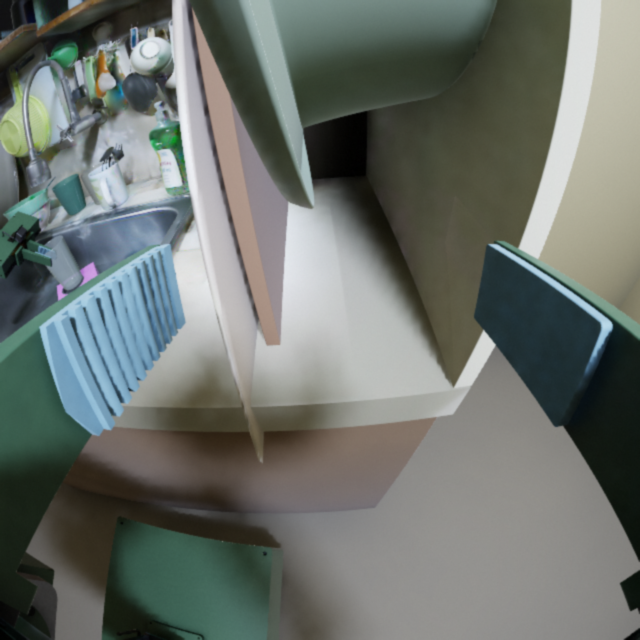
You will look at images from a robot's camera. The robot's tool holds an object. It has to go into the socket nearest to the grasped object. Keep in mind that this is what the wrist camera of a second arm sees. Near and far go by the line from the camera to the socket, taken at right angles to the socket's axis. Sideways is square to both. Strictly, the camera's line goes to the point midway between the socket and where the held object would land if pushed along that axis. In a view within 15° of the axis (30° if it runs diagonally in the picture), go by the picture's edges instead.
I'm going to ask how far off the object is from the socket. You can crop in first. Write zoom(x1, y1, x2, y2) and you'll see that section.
zoom(10, 230, 110, 330)
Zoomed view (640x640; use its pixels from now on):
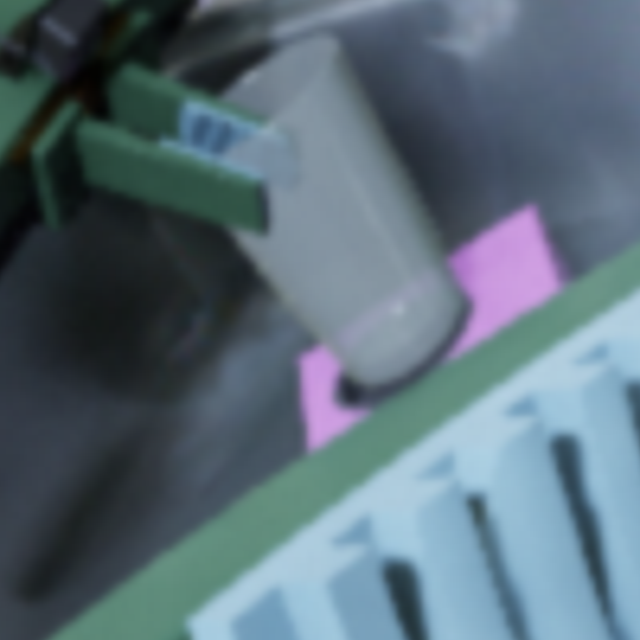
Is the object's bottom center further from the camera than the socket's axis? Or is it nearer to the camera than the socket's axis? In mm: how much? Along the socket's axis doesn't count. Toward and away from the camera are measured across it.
Unclear from this view: probably between 22 mm nearer and 2 mm further. I'd look again from closer, or from another side.
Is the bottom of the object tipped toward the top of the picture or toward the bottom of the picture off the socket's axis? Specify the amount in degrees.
2° up
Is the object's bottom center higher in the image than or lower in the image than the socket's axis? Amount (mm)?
Hard to tell from this view: somewhere between 12 mm higher and 1 mm higher. A closer look or another angle would help.
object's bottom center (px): [410, 336]
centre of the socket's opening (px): [402, 348]
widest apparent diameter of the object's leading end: 138 px
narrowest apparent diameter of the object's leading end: 55 px
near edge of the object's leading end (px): [425, 360]
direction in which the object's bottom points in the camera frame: [0.08, 0.66, 0.75]
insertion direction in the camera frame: [0.05, 0.67, 0.74]
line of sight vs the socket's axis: 65°
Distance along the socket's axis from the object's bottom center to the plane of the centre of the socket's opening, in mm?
Can't tell exactly from this far: about 0 to 47 mm. A closer look would settle it.
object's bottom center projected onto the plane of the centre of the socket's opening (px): [414, 343]
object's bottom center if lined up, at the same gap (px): [398, 341]
